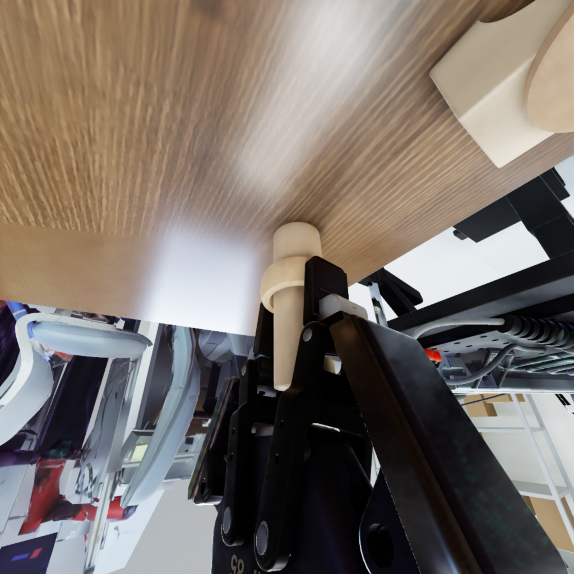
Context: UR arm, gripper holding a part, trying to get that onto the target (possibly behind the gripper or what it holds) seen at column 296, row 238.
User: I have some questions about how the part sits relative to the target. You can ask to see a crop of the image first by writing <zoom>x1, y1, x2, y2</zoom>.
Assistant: <zoom>230, 170, 370, 310</zoom>
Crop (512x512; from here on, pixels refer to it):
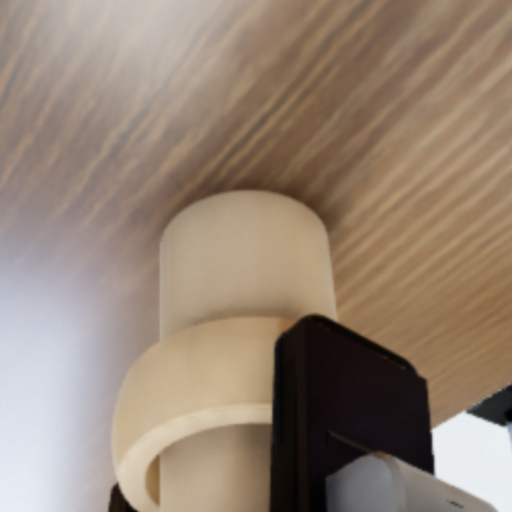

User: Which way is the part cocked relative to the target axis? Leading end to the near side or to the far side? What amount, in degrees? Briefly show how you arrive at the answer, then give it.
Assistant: If it were straight, the part would be seen about 60° from end-on
It's seen about 54° from end-on
Its rear end leans 60 - 54 = 6° to the near side, so its leading end points to the far side
Final answer: 6° to the far side

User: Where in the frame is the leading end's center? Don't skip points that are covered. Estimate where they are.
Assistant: (248,397)

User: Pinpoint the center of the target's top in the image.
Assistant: (243,250)

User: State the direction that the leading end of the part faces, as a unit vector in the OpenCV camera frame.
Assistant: [-0.01, -0.83, 0.55]

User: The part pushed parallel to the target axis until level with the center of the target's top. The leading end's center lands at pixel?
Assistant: (240,251)
